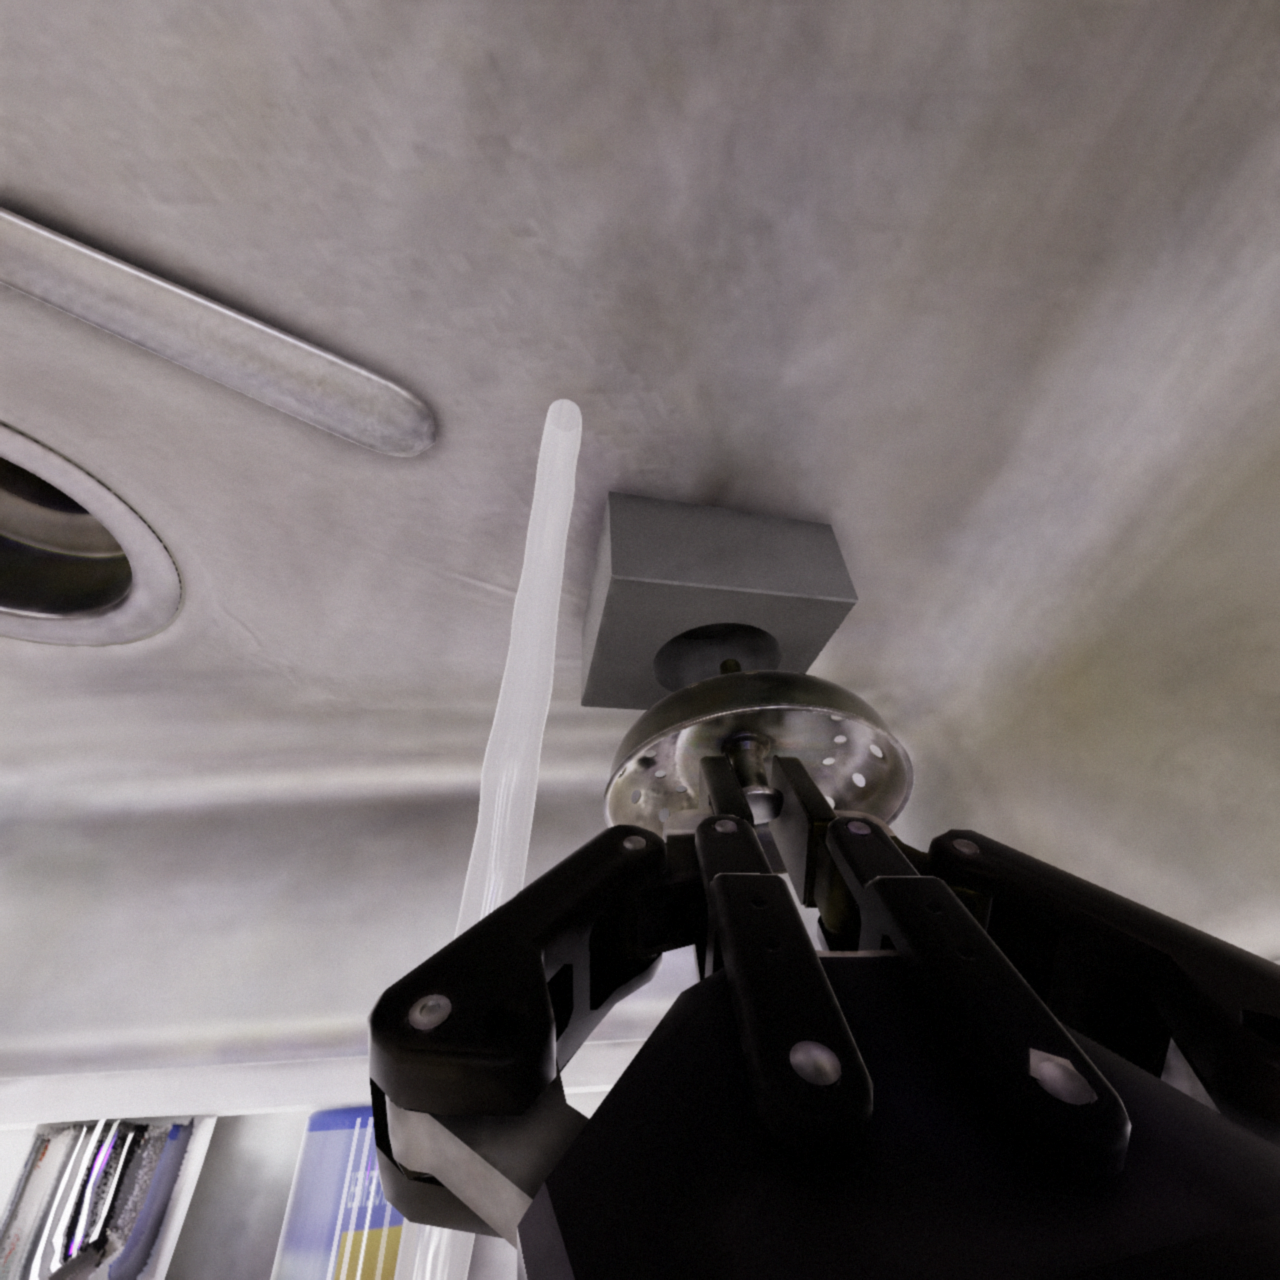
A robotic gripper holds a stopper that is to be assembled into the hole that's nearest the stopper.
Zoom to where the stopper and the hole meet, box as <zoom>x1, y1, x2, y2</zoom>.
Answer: <zoom>610, 570, 910, 870</zoom>
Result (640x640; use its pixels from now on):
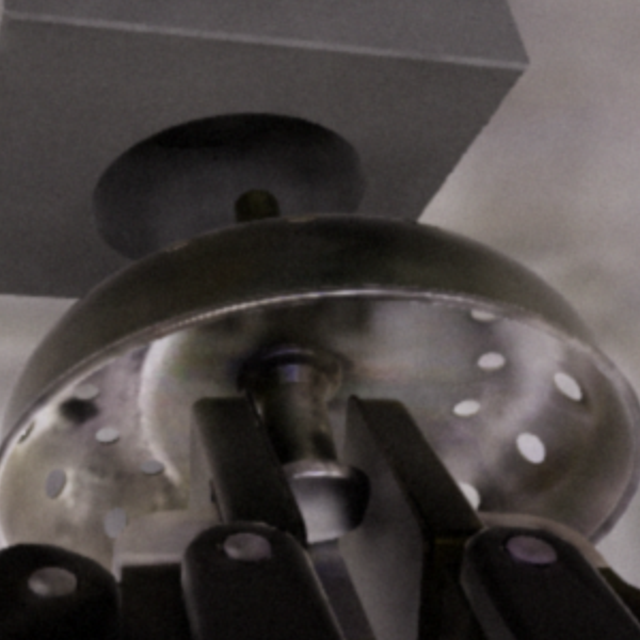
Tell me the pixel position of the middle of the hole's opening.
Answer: (227, 200)
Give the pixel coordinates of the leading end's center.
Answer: (255, 201)
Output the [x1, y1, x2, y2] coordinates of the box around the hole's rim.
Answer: [90, 113, 366, 274]
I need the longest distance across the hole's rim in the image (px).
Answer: 278 px
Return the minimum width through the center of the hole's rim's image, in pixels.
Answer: 157 px
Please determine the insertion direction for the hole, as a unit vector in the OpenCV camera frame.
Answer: [-0.05, -0.79, 0.61]
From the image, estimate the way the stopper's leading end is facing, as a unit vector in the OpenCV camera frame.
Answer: [-0.02, -0.68, 0.73]
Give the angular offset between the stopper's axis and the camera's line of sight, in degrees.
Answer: 46.0°
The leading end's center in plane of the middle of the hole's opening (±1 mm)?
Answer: Yes
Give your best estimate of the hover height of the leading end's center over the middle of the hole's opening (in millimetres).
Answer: 1 mm
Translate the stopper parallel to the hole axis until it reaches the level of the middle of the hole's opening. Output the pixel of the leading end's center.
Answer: (254, 197)
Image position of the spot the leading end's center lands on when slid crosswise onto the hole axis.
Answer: (228, 204)
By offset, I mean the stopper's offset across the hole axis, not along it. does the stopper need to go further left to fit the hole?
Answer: yes
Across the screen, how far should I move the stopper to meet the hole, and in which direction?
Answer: 4 mm to the left
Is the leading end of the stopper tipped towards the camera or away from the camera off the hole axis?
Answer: Away
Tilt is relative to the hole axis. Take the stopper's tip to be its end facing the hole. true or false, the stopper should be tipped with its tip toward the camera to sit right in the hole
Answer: true
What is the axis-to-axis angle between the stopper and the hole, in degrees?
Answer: 9.6°
